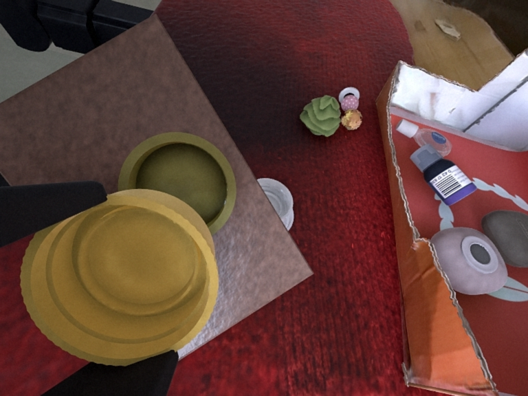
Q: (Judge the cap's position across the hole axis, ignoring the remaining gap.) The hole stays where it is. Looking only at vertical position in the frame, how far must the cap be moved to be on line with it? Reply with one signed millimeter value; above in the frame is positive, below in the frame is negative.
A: +10.2 mm
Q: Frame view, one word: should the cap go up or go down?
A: up
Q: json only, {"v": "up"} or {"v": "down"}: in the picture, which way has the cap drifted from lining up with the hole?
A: {"v": "down"}
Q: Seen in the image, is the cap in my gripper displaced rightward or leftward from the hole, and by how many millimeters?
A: Leftward, 1.9 mm
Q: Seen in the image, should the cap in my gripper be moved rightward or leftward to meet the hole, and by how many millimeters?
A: Rightward, 1.9 mm
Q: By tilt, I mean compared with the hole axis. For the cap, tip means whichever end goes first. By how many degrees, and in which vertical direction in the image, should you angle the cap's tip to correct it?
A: 4° down
